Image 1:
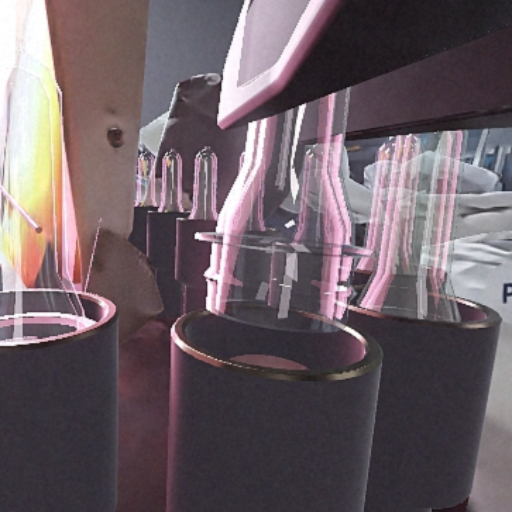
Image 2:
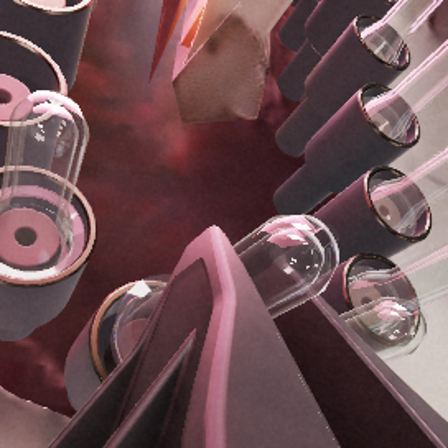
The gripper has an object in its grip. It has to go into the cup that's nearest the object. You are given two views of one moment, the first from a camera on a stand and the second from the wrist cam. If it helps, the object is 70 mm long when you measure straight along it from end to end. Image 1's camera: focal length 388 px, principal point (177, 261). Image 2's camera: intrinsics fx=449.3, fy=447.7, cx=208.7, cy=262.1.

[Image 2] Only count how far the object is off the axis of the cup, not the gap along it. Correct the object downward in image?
No
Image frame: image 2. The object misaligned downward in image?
Yes
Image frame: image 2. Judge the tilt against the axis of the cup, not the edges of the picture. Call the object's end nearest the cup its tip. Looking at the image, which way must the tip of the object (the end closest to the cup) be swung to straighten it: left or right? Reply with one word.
right
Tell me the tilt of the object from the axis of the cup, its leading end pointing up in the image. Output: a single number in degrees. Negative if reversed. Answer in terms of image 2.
-1
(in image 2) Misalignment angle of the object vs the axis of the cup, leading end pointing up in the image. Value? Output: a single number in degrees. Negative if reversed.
-1
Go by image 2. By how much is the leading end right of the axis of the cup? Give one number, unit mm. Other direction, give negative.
-2.2
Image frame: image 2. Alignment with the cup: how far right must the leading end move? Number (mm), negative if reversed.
2.2
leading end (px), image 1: (273, 313)
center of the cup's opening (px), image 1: (271, 330)
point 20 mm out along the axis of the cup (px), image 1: (278, 228)
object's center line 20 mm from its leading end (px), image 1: (285, 205)
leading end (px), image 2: (154, 344)
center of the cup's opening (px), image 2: (157, 341)
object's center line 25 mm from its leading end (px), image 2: (196, 317)
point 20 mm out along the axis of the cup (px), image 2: (182, 322)
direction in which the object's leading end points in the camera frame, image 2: [-0.50, 0.40, 0.77]
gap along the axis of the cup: 4.4 mm
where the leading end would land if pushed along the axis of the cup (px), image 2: (149, 348)
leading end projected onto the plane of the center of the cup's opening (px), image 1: (271, 336)
